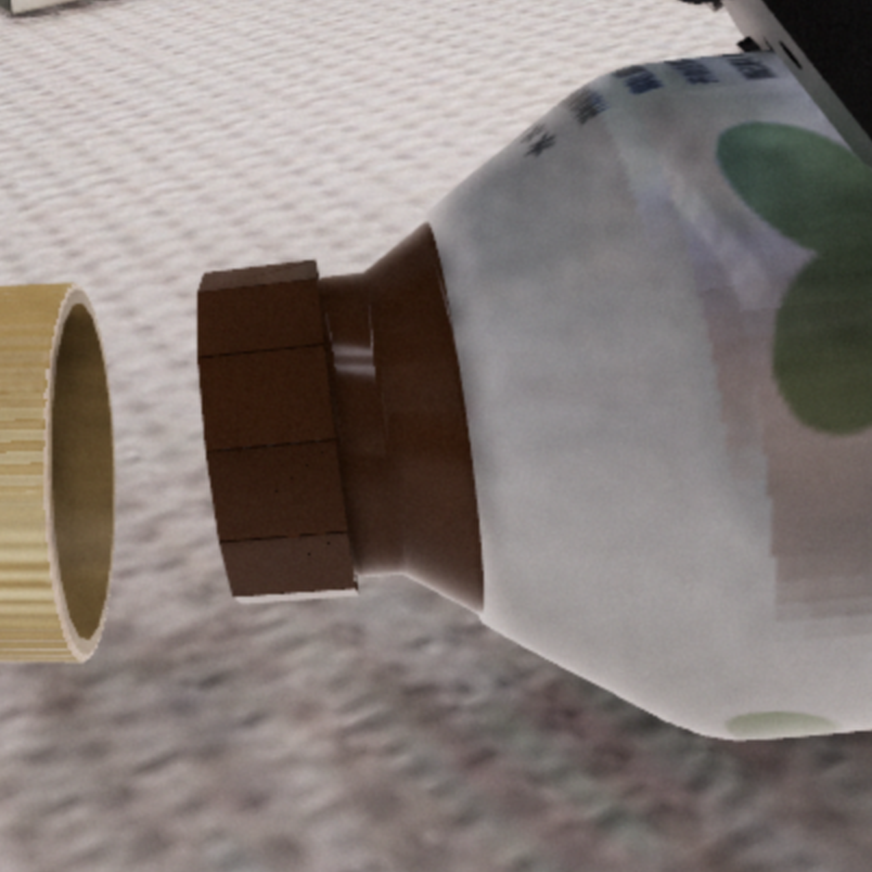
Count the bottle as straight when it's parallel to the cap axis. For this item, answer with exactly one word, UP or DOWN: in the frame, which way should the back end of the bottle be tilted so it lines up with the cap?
DOWN

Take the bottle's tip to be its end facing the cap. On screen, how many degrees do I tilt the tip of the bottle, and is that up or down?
4.2°, up

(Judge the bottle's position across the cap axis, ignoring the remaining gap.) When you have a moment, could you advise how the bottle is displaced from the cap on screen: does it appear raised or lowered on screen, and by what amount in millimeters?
Raised, 2.9 mm

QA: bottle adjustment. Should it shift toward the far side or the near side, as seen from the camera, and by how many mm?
Far side, 2.6 mm
